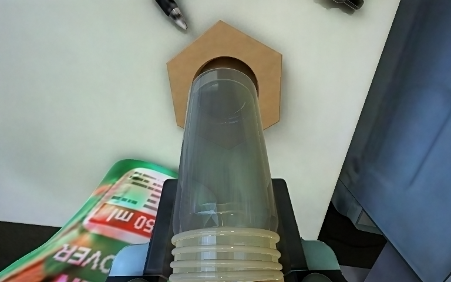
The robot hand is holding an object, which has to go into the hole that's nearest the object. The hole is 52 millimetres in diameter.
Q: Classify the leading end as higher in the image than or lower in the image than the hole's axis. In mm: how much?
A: 0.4 mm higher

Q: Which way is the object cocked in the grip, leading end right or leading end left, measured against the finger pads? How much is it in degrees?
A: 0.1 deg right

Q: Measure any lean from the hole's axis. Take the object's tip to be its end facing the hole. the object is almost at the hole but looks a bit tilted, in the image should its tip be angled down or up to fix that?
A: its tip should be angled down.

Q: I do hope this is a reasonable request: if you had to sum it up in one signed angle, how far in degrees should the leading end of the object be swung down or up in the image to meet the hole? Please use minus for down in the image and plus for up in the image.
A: -31.8°

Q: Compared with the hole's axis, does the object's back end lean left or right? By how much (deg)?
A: 5.1 deg right
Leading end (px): x=222, y=95
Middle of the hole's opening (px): x=224, y=93
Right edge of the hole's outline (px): x=259, y=93
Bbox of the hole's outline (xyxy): [191, 56, 259, 125]
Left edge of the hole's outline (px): x=191, y=92
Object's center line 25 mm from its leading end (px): x=223, y=122
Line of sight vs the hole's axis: 10.3 deg
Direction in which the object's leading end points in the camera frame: [-0.02, -0.82, 0.58]
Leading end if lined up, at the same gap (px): x=223, y=95
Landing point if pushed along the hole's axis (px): x=224, y=92
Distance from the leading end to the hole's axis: 0.6 mm
